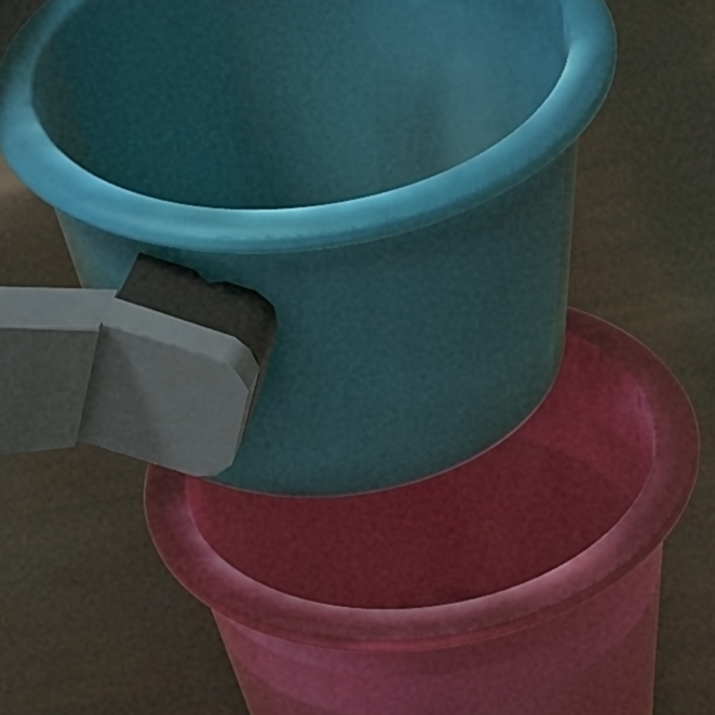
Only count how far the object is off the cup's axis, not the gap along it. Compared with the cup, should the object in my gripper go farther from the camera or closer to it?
It should go closer to the camera.

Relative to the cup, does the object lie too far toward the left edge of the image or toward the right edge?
It lies too far toward the left edge.

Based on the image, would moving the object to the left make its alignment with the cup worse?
Yes

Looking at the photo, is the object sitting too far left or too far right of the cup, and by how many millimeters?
Too far left, 8 mm
